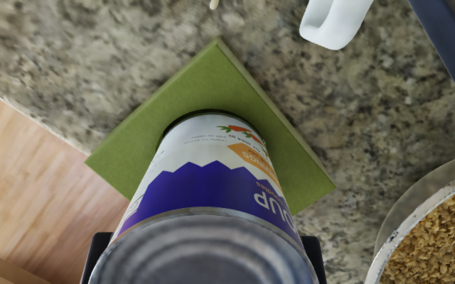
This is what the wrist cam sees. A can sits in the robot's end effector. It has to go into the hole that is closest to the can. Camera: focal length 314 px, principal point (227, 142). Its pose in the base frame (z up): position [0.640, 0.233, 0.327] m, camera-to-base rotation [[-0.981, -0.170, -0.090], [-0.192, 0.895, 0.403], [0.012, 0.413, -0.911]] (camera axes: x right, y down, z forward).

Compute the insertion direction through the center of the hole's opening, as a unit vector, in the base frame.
[0.00, 0.00, -1.00]

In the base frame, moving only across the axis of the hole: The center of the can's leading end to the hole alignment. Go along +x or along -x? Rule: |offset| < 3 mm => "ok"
ok

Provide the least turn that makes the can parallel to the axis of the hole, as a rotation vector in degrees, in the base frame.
[-5, 0, 0]

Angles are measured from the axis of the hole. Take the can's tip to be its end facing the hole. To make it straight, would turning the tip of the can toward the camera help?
Yes

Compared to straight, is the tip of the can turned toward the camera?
No

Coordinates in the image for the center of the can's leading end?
(212, 167)

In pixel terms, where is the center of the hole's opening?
(211, 162)

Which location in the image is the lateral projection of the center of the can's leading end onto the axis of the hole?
(211, 166)

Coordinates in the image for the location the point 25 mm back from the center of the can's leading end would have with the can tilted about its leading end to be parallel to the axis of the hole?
(211, 188)
